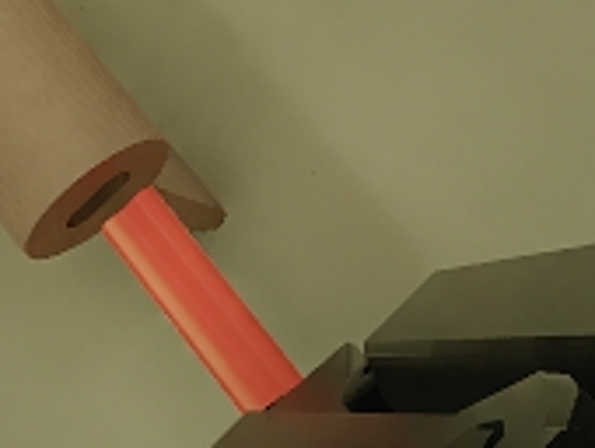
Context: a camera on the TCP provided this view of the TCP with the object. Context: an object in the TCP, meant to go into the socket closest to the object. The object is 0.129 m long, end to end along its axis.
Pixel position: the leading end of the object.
[127, 209]

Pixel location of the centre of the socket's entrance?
[98, 199]

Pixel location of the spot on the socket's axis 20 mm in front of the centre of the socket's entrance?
[227, 360]

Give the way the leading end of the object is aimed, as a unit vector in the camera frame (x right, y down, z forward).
[-0.60, -0.71, 0.35]

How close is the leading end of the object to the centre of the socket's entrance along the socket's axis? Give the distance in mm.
3 mm

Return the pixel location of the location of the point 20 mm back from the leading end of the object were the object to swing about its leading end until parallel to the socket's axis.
[258, 373]

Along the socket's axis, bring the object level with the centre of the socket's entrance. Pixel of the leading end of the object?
[107, 184]
